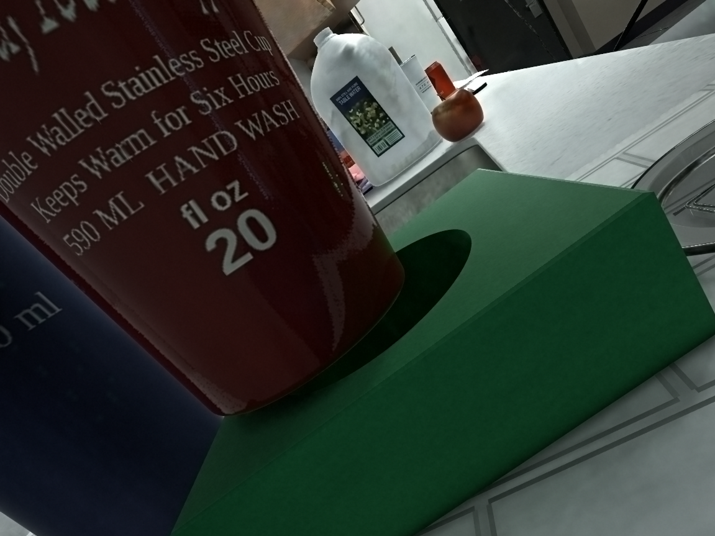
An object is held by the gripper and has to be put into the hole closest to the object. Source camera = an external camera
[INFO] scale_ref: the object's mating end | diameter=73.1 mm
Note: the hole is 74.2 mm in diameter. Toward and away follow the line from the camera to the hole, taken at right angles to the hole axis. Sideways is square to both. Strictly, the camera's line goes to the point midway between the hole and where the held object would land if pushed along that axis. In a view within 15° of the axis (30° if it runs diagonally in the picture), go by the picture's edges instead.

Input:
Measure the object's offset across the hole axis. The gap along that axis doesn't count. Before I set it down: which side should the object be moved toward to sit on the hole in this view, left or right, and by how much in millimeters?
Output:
Right, 20 millimeters
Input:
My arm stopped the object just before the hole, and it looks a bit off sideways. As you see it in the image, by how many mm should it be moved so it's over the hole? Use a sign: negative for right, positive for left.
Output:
-20 mm
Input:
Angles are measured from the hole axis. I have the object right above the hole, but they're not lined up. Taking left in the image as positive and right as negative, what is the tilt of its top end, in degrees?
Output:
-5°
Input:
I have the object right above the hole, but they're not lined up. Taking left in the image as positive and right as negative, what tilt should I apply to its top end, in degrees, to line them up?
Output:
5°
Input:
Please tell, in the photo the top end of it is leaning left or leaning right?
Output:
right
